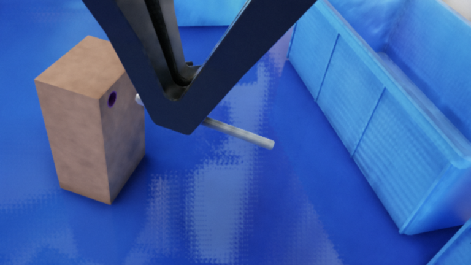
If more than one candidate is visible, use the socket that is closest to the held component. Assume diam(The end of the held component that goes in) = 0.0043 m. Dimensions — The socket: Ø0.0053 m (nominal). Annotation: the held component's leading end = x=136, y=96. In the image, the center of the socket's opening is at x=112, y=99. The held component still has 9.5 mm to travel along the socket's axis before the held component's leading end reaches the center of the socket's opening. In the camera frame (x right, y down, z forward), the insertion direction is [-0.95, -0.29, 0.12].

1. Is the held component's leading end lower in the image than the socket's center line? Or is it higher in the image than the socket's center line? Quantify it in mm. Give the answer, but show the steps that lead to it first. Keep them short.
Leading end at x=136, y=96, socket at x=112, y=99
Gap along the axis ≈ 9.5 mm
Pushed straight in, it lands at x=110, y=88
Its miss has a component of 9.8 px up in the image
Scale that way ≈ 2.95 px/mm
Offset = 9.8 / 2.95 = 3.3 mm
Answer: higher, 3.3 mm

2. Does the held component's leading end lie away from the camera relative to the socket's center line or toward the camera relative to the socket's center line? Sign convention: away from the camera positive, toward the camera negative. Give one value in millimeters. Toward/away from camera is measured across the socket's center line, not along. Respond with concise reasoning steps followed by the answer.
Leading end at x=136, y=96, socket at x=112, y=99
Gap along the axis ≈ 9.5 mm
Pushed straight in, it lands at x=110, y=88
Its miss has a component of 4.8 px toward the camera
Scale that way ≈ 1.3 px/mm
Offset = 4.8 / 1.3 = 3.7 mm
Answer: -3.7

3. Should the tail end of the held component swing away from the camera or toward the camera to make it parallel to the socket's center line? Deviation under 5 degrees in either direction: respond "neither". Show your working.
If it were straight, the held component would be seen about 68° from end-on
It's seen about 71° from end-on
Its tail end leans 71 - 68 = 3° away from the camera, so its leading end points toward the camera
Answer: neither

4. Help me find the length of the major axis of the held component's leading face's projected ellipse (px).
13 px

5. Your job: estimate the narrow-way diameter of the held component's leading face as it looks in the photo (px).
4 px

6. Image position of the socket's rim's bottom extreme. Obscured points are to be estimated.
x=109, y=106

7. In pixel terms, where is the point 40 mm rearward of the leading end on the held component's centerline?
x=250, y=137

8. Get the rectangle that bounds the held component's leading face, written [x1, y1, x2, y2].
[133, 90, 139, 102]

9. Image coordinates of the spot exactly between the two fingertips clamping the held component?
x=177, y=116

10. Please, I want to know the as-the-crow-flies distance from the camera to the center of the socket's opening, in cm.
14.6 cm

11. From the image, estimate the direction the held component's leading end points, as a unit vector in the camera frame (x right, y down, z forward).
[-0.94, -0.34, 0.08]

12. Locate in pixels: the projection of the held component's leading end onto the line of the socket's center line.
x=137, y=107

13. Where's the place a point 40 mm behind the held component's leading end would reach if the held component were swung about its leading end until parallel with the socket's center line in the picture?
x=251, y=131
